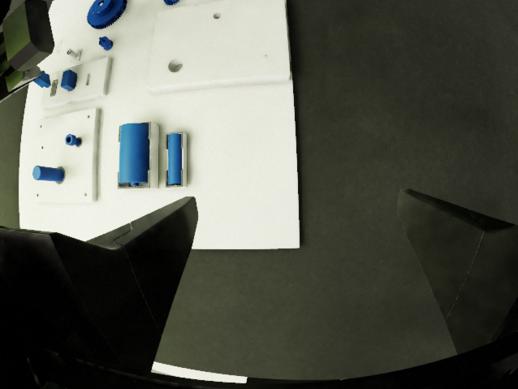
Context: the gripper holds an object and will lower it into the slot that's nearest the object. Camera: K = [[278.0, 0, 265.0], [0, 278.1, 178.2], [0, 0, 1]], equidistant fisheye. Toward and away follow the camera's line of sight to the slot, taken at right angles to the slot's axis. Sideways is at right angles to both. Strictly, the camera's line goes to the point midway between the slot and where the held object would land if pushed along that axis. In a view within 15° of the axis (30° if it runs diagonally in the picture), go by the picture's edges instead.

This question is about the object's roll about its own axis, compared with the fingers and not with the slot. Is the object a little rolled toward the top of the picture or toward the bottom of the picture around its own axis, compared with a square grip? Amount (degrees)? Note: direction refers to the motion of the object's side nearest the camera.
Can't tell exactly from this view: somewhere between 21° up and 11° down. I'd look again from closer, or from another side.
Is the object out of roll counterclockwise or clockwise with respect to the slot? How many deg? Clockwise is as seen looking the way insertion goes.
Unclear from this view: somewhere between 1° counterclockwise and 33° counterclockwise. I'd look again from closer, or from another side.
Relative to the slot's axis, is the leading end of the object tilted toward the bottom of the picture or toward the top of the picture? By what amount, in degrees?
4° up
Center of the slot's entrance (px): (54, 87)
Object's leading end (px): (48, 81)
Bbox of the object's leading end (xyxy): [46, 74, 51, 88]
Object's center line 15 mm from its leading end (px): (40, 78)
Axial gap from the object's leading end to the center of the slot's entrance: 14.3 mm
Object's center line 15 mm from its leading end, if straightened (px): (41, 77)
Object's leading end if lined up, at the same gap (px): (47, 84)
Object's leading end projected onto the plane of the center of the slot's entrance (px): (55, 84)
